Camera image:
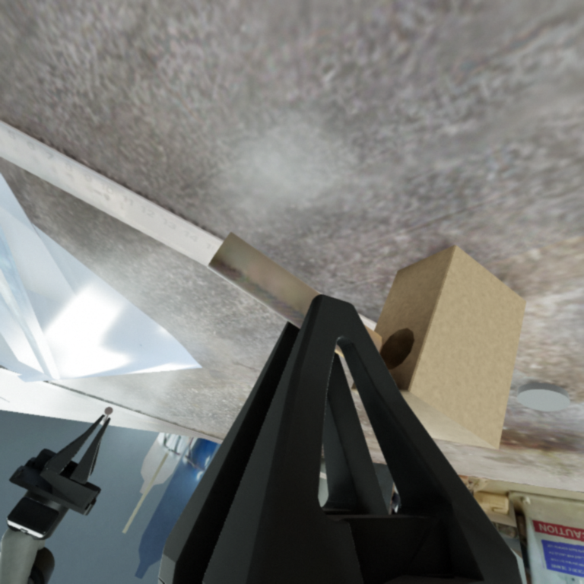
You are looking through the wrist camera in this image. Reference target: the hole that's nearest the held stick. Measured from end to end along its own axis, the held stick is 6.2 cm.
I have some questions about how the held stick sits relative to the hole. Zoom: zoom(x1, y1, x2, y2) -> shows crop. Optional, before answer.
zoom(210, 230, 460, 480)
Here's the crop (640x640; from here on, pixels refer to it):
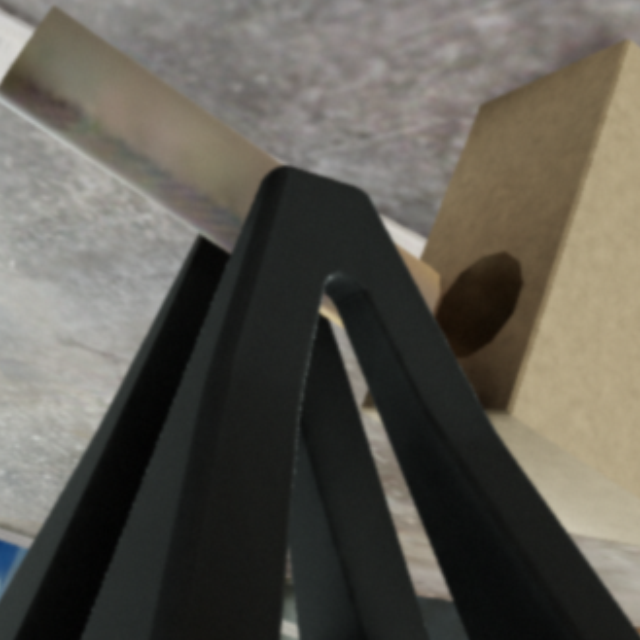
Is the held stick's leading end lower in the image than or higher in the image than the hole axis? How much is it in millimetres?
lower, 5.8 mm
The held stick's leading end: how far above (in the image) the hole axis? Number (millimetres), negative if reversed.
-5.8
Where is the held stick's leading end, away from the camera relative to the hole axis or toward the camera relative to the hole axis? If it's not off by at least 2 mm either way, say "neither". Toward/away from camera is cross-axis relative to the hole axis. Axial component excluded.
away
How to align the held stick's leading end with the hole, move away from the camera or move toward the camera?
toward
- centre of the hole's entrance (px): [475, 305]
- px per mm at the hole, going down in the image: 7.5
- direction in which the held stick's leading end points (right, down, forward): [0.81, 0.55, 0.21]
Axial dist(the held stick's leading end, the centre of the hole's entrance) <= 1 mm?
no
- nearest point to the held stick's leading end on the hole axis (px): [447, 285]
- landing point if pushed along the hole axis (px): [432, 328]
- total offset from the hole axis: 8.2 mm
